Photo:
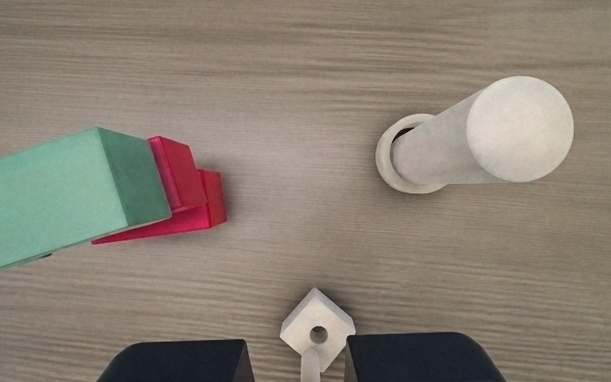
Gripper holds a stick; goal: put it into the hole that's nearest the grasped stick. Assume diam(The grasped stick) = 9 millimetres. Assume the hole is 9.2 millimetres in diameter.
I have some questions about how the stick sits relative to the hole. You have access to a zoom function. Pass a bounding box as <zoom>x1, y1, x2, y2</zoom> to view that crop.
<zoom>280, 282, 380, 382</zoom>
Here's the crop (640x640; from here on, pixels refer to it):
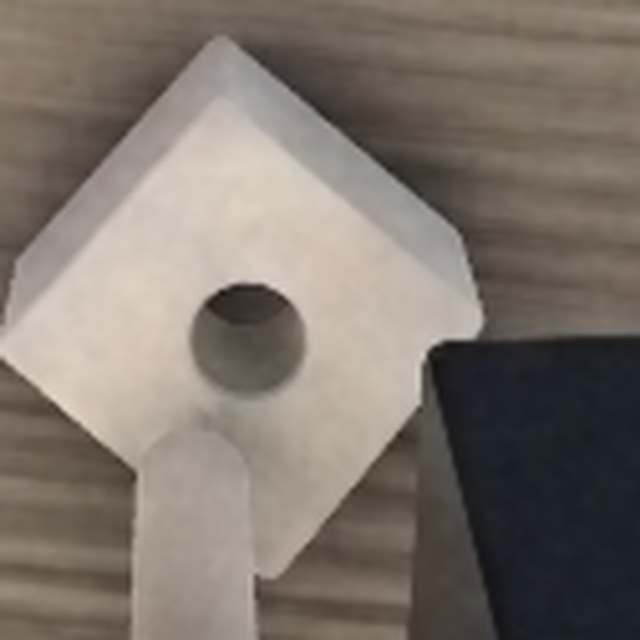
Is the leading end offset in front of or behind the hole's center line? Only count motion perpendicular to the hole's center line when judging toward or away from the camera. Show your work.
Leading end at (192, 477), hole at (248, 343)
Gap along the axis ≈ 3.2 mm
Pushed straight in, it lands at (192, 456)
Its miss has a component of 112.8 px away from the viewer
Scale that way ≈ 12.04 px/mm
Offset = 112.8 / 12.04 = 9.4 mm
So: Behind
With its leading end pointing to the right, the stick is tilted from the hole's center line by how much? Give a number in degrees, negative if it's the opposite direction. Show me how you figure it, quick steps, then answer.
Leading end at (192, 477)
10 mm back along its center line: (193, 561)
If it were straight, that would be at (190, 550)
The difference has a component of 2.0 px to the right
At about 13.19 px/mm, that's 2.0 / 13.19 = 0.2 mm
Its back end leans asin(0.2 / 10) = 1° that way, so its leading end points to the left
So: -1
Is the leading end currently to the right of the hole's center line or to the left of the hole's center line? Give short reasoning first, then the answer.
Leading end at (192, 477), hole at (248, 343)
Gap along the axis ≈ 3.2 mm
Pushed straight in, it lands at (192, 456)
Its miss has a component of 56.4 px to the left
Scale that way ≈ 12.13 px/mm
Offset = 56.4 / 12.13 = 4.6 mm
So: Left
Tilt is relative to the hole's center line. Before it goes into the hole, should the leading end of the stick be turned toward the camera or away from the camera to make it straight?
away
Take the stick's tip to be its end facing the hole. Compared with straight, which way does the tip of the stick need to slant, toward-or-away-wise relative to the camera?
Away from the camera
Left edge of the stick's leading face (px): (136, 477)
